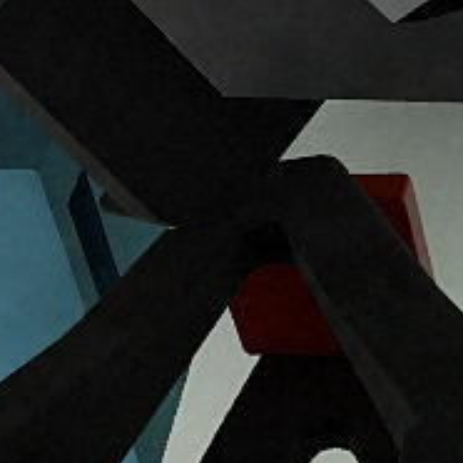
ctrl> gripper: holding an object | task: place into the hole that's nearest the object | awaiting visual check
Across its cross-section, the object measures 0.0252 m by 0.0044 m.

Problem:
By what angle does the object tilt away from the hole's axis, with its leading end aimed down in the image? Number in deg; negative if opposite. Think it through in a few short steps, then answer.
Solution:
Leading end at (223, 269)
20 mm back along its center line: (382, 269)
If it were straight, that would be at (386, 269)
The difference has a component of 0.7 px down in the image
At about 8.61 px/mm, that's 0.7 / 8.61 = 0.1 mm
Its rear end leans asin(0.1 / 20) = 0° that way
=> 0
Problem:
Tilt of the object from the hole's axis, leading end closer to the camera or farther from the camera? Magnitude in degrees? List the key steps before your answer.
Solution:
Leading end at (223, 269)
20 mm back along its center line: (382, 269)
If it were straight, that would be at (386, 269)
The difference has a component of 2.8 px closer to the camera
At about 1.55 px/mm, that's 2.8 / 1.55 = 1.8 mm
Its rear end leans asin(1.8 / 20) = 5° that way, so its leading end points farther from the camera
=> Farther, 5 degrees
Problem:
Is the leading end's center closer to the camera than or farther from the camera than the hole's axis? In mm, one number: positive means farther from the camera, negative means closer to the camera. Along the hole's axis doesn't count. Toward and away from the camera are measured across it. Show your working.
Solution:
Leading end at (223, 269), hole at (103, 268)
Gap along the axis ≈ 17.2 mm
Pushed straight in, it lands at (91, 270)
Its miss has a component of 11.8 px closer to the camera
Scale that way ≈ 2.88 px/mm
Offset = 11.8 / 2.88 = 4.1 mm
=> -4.1
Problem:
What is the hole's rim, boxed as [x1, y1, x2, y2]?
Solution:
[67, 165, 136, 367]
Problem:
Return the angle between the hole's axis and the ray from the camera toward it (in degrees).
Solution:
69 degrees
